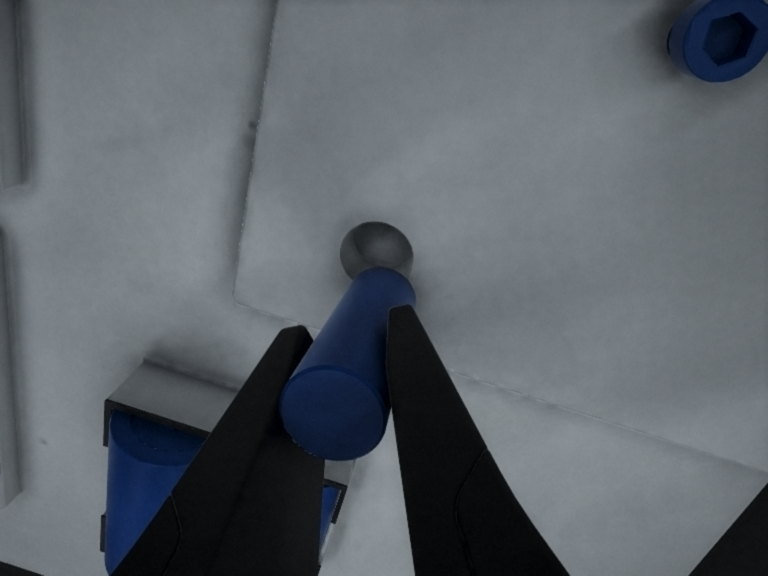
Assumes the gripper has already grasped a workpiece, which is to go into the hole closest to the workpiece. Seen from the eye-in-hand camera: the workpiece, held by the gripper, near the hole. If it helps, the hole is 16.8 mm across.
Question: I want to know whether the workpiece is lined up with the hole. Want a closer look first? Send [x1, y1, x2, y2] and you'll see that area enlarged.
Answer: [180, 160, 560, 540]
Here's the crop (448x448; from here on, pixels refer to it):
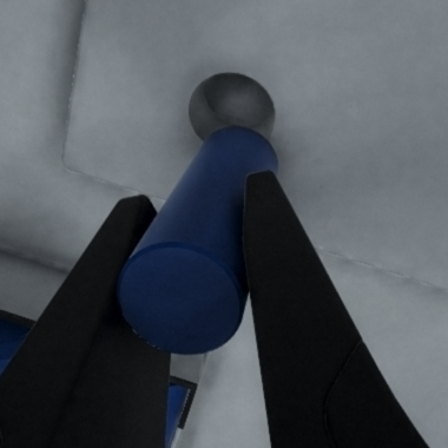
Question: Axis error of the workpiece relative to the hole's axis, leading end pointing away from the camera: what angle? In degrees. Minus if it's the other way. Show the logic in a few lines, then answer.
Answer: Leading end at (237, 164)
30 mm back along its center line: (209, 232)
If it were straight, that would be at (207, 252)
The difference has a component of 19.3 px closer to the camera
At about 5.35 px/mm, that's 19.3 / 5.35 = 3.6 mm
Its rear end leans asin(3.6 / 30) = 7° that way, so its leading end points farther from the camera
So: 7
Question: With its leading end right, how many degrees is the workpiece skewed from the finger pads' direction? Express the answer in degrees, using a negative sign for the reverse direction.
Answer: 1
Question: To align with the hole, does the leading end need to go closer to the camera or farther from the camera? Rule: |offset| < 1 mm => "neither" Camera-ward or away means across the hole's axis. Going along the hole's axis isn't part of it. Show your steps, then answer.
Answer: Leading end at (237, 164), hole at (231, 114)
Gap along the axis ≈ 2.8 mm
Pushed straight in, it lands at (240, 158)
Its miss has a component of 37.8 px farther from the camera
Scale that way ≈ 4.56 px/mm
Offset = 37.8 / 4.56 = 8.3 mm
So: closer
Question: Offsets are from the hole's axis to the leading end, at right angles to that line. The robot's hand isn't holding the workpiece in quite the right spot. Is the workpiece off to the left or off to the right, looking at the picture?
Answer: It's off to the right.
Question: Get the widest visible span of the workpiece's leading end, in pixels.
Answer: 82 px
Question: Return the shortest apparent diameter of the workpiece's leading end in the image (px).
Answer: 75 px
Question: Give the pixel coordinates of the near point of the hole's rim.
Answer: (246, 76)
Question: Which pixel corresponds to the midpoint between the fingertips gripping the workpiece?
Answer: (199, 206)
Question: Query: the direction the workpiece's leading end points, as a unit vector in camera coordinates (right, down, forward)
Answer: [0.14, -0.32, 0.94]
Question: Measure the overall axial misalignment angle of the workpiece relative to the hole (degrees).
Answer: 7°
